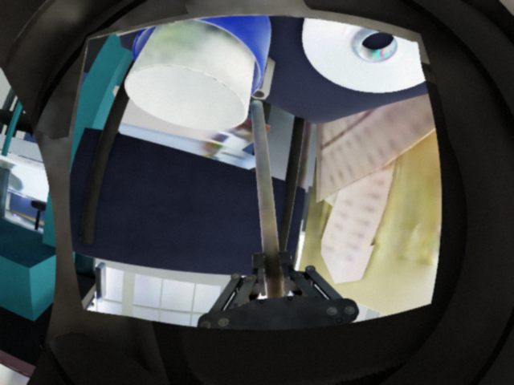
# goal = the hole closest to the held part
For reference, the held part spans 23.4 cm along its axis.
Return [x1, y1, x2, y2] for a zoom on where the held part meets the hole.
[220, 60, 320, 160]
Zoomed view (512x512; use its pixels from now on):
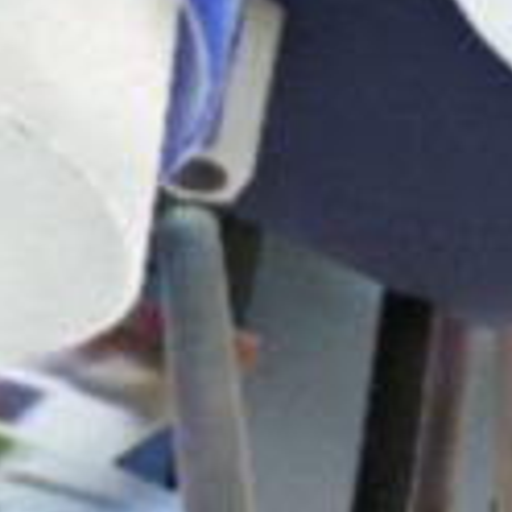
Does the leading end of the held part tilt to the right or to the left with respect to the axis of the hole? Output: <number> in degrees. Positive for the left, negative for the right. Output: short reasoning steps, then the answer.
Leading end at [186, 226]
50 mm back along its center line: [207, 420]
If it were straight, that would be at [141, 444]
The difference has a component of 57.9 px to the right
At about 5.24 px/mm, that's 57.9 / 5.24 = 11.0 mm
Its rear end leans asin(11.0 / 50) = 13° that way, so its leading end points to the left
Final answer: +13
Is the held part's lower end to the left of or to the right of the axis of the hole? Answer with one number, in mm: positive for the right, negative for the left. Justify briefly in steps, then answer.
Leading end at [186, 226], hole at [195, 175]
Gap along the axis ≈ 12.7 mm
Pushed straight in, it lands at [197, 177]
Its miss has a component of 1.4 px to the right
Scale that way ≈ 4.69 px/mm
Offset = 1.4 / 4.69 = 0.3 mm
Final answer: +0.3
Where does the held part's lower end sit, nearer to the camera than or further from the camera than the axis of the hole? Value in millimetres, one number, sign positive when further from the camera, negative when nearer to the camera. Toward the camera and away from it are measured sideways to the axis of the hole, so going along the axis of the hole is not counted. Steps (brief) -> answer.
Leading end at [186, 226], hole at [195, 175]
Gap along the axis ≈ 12.7 mm
Pushed straight in, it lands at [197, 177]
Its miss has a component of 1.3 px further from the camera
Scale that way ≈ 2.4 px/mm
Offset = 1.3 / 2.4 = 0.5 mm
Final answer: +0.5
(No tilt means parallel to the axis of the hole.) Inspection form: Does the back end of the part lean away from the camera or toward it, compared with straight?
The back end leans 15° toward the camera.
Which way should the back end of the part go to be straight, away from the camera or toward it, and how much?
Away from the camera, 15 degrees.
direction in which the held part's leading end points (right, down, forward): [-0.08, -0.93, 0.35]
